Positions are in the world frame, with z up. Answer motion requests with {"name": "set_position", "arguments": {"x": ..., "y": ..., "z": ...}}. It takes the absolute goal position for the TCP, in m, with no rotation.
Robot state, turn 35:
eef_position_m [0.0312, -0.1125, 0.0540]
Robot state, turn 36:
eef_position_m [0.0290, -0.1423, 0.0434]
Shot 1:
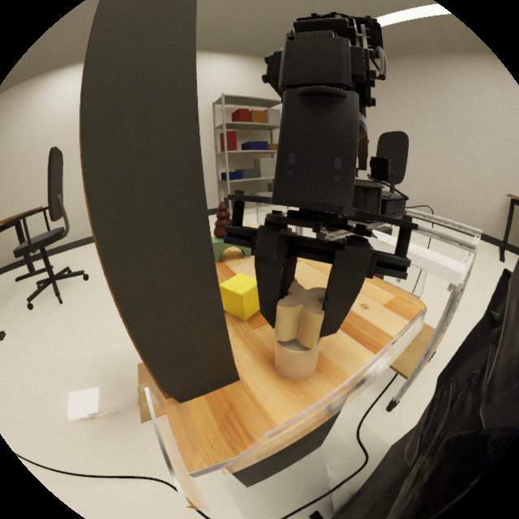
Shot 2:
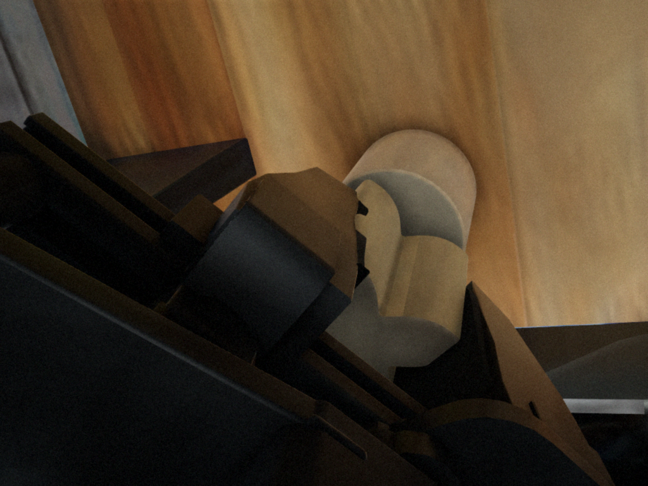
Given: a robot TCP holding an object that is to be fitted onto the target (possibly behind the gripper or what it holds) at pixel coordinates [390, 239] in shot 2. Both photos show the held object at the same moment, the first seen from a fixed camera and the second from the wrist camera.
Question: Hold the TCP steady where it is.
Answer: {"name": "set_position", "arguments": {"x": 0.0290, "y": -0.1423, "z": 0.0434}}

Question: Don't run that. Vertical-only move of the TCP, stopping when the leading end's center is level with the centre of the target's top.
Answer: {"name": "set_position", "arguments": {"x": 0.0290, "y": -0.1423, "z": 0.0376}}

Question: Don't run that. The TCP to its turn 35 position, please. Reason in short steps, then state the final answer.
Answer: Now at [0.0290, -0.1423, 0.0434]
Move by [0.0022, 0.0298, 0.0106]
x: 0.0290 + 0.0022 = 0.0312
y: -0.1423 + 0.0298 = -0.1125
z: 0.0434 + 0.0106 = 0.0540
Answer: {"name": "set_position", "arguments": {"x": 0.0312, "y": -0.1125, "z": 0.0540}}
